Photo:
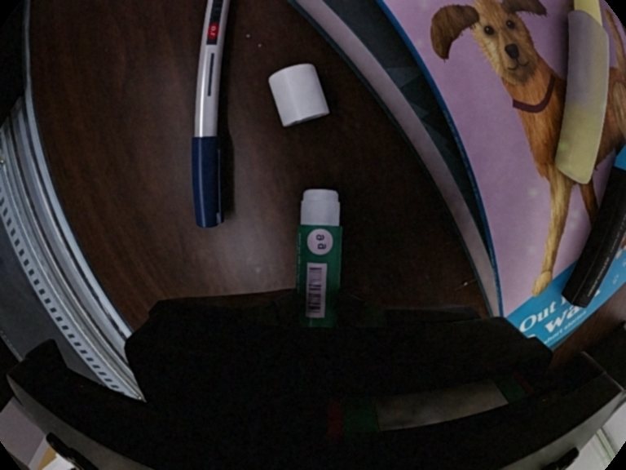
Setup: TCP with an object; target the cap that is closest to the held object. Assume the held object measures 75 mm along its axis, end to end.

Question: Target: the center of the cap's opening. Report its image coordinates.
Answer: (306, 119)
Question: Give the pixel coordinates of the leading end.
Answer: (320, 191)
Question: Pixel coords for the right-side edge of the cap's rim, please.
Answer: (326, 113)
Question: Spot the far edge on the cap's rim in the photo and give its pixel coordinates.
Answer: (306, 120)
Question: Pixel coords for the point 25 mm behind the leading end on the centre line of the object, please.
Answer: (318, 249)
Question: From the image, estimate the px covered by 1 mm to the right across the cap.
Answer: 2.5
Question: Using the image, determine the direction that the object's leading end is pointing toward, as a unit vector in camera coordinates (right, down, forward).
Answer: [0.04, -1.00, -0.03]
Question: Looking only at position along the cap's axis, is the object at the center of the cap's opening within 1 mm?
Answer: No
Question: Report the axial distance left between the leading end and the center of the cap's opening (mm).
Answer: 31 mm
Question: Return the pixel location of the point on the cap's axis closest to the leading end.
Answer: (328, 189)
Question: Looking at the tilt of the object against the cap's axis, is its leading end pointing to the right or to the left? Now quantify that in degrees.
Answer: Right, 18 degrees
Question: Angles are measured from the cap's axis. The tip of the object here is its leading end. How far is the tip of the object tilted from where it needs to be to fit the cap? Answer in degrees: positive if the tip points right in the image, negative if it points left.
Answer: +18°
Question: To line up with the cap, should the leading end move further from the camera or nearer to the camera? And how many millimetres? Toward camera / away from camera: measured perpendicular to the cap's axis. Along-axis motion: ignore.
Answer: Hard to tell from this view: probably between 9 mm nearer and 21 mm further. I'd look again from closer, or from another side.
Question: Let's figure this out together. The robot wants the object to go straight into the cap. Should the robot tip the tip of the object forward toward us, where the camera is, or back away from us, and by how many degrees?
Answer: Forward toward us, 22 degrees.
